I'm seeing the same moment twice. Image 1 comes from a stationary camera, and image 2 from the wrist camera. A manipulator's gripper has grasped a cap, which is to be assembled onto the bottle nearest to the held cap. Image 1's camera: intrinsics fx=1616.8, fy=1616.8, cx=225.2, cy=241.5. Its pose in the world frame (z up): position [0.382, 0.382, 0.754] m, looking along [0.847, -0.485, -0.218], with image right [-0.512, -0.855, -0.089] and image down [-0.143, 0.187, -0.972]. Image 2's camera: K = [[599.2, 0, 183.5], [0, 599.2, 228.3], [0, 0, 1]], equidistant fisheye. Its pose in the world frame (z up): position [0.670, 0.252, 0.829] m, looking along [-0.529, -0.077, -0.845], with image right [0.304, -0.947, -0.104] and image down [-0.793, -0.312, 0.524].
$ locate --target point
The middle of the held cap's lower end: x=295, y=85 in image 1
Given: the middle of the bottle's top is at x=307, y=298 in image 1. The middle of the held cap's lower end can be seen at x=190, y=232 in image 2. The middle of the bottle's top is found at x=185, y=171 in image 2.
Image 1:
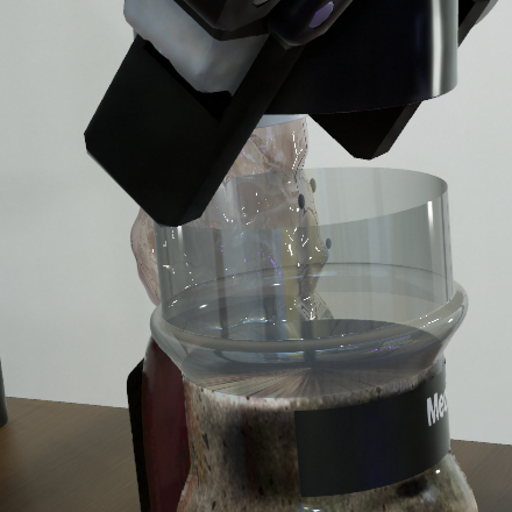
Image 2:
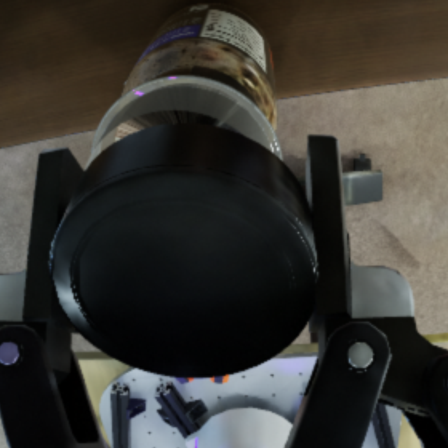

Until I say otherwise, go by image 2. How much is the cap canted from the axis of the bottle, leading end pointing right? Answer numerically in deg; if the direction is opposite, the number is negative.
-1
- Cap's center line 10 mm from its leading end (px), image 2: x=185, y=261
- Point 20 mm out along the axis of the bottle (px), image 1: x=297, y=178
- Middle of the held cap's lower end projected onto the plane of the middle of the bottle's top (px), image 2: x=202, y=163
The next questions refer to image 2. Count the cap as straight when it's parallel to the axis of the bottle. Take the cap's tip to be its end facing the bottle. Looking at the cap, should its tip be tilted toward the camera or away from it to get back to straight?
away
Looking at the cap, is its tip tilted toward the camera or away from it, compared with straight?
toward
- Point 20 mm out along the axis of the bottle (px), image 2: x=176, y=208
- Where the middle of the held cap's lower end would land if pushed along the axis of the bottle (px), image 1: x=312, y=290
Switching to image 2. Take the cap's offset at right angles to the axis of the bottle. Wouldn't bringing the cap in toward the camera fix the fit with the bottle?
No
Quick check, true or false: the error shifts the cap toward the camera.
True
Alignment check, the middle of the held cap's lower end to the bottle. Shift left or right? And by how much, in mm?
Left, 4.1 mm
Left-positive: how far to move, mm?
4.1 mm
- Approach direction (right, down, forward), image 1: [0.09, 0.97, 0.22]
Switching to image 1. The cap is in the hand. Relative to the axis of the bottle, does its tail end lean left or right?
Right
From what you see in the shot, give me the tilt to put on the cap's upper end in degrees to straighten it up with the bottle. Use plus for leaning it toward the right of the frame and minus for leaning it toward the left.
-3°
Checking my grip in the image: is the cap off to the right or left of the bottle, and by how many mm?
Right, 0.9 mm
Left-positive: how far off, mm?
-0.9 mm
